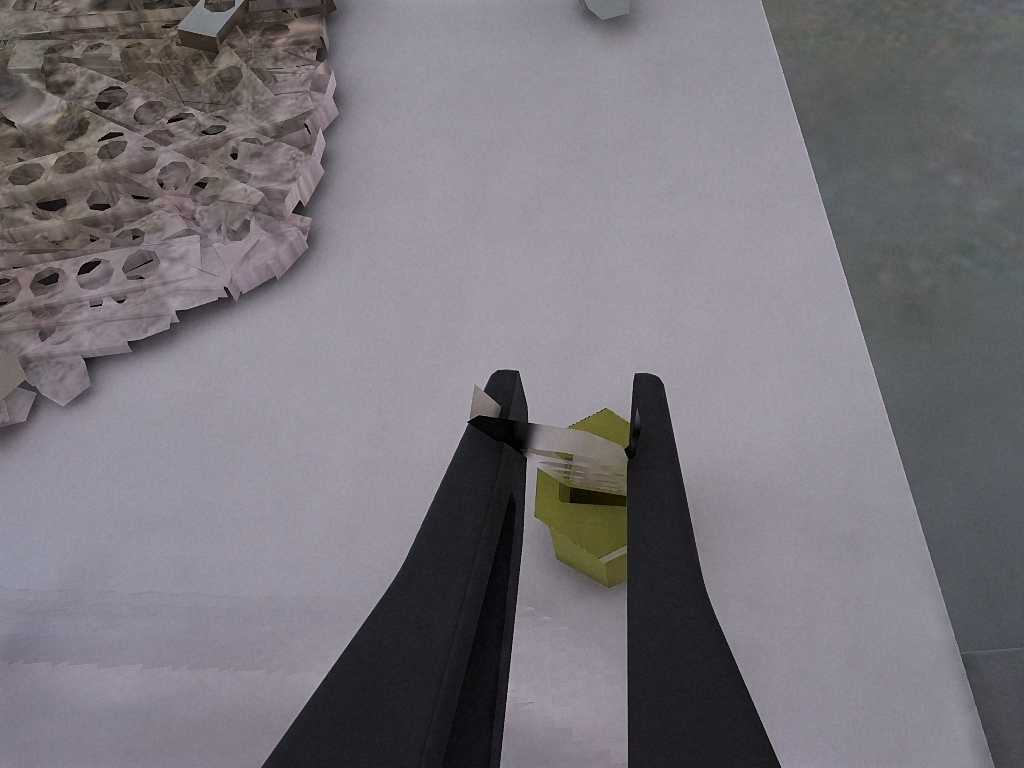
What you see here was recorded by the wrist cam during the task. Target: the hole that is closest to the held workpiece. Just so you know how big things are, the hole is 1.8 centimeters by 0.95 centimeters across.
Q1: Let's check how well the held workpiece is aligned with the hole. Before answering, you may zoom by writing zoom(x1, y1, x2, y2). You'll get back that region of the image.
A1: zoom(520, 370, 740, 590)
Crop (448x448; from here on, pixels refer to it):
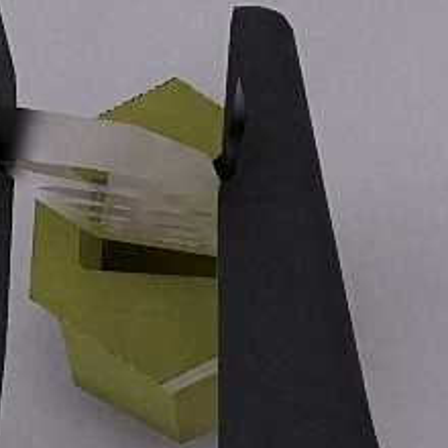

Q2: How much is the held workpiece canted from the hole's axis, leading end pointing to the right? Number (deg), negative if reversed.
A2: 1

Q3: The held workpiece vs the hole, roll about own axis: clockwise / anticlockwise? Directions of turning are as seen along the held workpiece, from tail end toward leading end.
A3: clockwise

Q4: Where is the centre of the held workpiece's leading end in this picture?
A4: (183, 211)

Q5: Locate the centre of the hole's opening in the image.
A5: (166, 228)

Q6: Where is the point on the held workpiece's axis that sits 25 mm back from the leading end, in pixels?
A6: (168, 182)

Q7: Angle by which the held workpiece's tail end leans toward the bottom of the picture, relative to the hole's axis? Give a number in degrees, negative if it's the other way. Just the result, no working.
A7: 1

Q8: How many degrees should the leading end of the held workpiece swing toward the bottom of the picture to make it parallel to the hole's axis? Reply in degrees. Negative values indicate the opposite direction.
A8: 1

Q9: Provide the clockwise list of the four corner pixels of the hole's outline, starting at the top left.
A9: (83, 177), (256, 187), (252, 280), (77, 269)

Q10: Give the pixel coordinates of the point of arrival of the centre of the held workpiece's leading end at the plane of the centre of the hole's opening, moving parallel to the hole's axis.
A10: (186, 219)

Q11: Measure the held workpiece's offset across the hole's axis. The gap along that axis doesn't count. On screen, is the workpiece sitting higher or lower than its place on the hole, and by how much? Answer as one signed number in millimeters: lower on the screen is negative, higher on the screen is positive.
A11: +1 mm

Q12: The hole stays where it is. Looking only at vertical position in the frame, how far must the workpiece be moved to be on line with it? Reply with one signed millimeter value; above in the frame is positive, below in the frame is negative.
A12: -1 mm

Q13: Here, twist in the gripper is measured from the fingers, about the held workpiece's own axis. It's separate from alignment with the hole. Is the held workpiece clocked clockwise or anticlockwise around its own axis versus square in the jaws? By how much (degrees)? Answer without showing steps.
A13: 6° clockwise

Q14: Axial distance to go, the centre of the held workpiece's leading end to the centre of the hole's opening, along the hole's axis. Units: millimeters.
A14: Can't tell exactly from nearly end-on: about 5 to 28 mm. A side view would settle it.

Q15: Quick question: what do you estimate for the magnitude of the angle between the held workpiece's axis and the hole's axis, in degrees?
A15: 1
